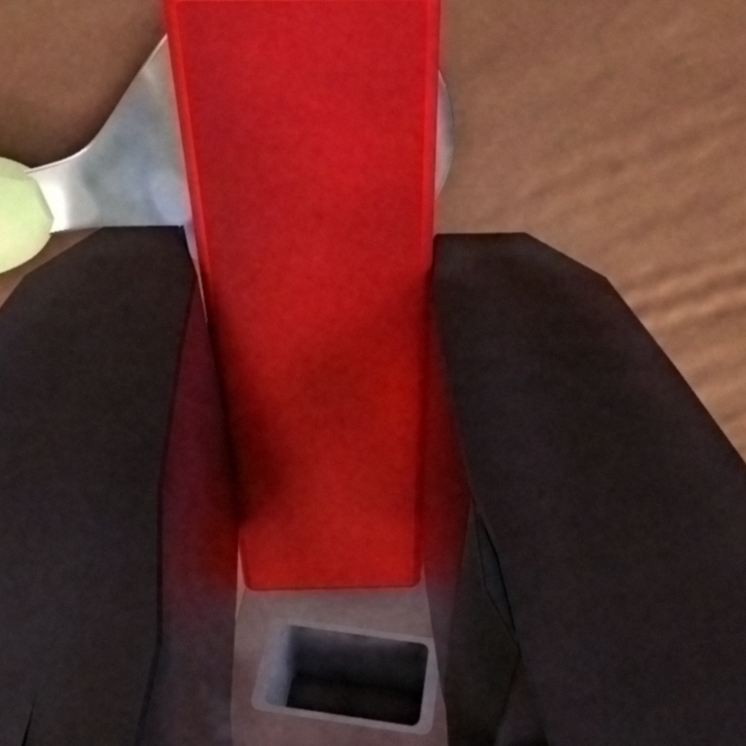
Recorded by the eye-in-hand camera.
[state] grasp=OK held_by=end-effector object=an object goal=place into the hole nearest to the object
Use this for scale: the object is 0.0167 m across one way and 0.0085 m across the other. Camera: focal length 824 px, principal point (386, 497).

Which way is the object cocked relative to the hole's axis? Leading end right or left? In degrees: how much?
left, 2°
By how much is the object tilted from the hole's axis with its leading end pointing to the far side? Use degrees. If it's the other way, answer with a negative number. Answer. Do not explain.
-17
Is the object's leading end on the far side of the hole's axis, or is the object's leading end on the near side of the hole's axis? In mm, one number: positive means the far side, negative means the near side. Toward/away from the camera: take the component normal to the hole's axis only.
0.3
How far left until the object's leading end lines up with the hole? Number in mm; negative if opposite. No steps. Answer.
-0.6
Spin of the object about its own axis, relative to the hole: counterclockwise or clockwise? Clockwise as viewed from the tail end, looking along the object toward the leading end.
counterclockwise
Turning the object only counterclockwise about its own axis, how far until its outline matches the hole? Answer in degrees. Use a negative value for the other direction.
-11
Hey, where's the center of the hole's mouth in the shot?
(348, 673)
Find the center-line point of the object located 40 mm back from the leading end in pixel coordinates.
(312, 127)
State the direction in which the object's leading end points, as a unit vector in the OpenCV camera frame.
[0.00, 0.79, 0.61]
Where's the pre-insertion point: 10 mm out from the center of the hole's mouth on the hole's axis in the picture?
(345, 638)
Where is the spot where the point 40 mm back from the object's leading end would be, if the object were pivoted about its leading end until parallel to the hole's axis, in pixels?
(301, 213)
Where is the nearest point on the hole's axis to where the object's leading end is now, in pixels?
(339, 564)
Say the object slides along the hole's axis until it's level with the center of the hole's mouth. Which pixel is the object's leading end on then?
(343, 671)
